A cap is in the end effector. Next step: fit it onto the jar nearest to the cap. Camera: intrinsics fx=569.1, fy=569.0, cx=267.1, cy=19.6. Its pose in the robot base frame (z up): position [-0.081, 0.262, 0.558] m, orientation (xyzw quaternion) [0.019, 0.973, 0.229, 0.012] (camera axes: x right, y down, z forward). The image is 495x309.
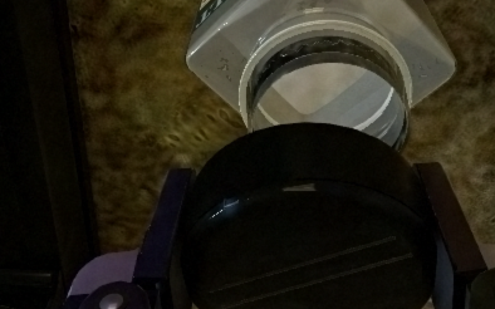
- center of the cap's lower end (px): (306, 206)
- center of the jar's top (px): (329, 129)
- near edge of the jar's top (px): (323, 58)
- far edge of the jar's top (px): (334, 191)
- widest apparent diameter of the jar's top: 164 px
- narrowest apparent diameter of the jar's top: 132 px
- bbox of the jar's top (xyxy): [247, 58, 411, 191]
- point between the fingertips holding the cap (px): (305, 189)
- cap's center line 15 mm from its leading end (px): (308, 263)
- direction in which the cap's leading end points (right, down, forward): [0.02, -0.53, 0.85]
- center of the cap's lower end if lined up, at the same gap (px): (341, 219)
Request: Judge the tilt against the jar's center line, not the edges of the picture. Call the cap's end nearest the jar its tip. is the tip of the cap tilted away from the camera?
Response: no
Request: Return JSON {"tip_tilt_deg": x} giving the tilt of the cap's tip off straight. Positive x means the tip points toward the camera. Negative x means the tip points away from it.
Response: {"tip_tilt_deg": 5}
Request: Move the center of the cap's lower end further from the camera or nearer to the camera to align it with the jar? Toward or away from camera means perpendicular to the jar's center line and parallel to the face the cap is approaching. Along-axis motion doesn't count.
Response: further
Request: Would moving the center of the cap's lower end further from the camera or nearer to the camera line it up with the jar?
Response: further
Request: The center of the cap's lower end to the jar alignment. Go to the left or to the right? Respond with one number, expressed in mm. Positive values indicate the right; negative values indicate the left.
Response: 8.1
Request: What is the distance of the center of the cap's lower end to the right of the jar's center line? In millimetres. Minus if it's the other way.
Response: -8.1
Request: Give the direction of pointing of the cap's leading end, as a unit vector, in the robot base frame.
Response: [-0.01, -0.10, -1.00]
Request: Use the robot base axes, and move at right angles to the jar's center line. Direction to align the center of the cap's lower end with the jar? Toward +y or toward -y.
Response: +y
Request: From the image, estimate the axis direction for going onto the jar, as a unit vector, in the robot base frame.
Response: [0.00, 0.00, -1.00]
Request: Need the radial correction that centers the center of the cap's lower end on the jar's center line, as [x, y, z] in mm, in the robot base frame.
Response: [-8.4, 4.4, 0.0]
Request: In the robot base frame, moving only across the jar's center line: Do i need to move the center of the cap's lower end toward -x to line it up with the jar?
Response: yes
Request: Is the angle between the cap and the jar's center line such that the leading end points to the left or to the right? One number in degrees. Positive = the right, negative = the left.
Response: 1
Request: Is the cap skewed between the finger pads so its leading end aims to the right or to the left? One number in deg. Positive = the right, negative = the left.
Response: 0
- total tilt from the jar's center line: 6°
